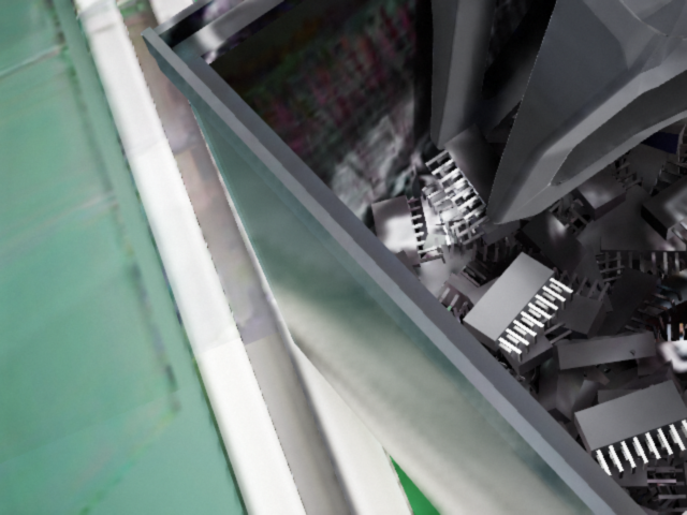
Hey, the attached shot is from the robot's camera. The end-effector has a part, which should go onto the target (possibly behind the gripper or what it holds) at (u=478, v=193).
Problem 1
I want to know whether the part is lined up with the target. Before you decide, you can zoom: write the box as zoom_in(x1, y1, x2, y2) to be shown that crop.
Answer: zoom_in(380, 70, 570, 260)
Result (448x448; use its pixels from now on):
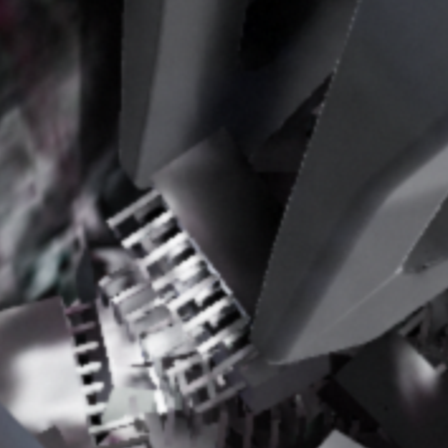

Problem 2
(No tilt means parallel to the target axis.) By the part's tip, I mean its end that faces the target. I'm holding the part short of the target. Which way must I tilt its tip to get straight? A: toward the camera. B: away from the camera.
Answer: A

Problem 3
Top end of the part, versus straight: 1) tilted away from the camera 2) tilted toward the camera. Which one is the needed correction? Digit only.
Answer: 1

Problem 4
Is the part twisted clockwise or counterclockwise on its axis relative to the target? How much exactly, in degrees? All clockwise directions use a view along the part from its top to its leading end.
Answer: 0°

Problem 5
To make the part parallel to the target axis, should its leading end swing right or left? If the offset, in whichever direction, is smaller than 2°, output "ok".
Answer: left

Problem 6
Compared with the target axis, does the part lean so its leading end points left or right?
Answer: right
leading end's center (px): (227,267)
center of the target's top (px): (232,291)
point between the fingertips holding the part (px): (241,257)
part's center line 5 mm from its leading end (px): (222,252)
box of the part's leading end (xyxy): [121, 151, 350, 385]
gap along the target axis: 4 mm
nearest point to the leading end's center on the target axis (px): (229,267)
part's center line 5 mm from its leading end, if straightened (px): (224,236)
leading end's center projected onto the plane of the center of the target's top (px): (230,291)
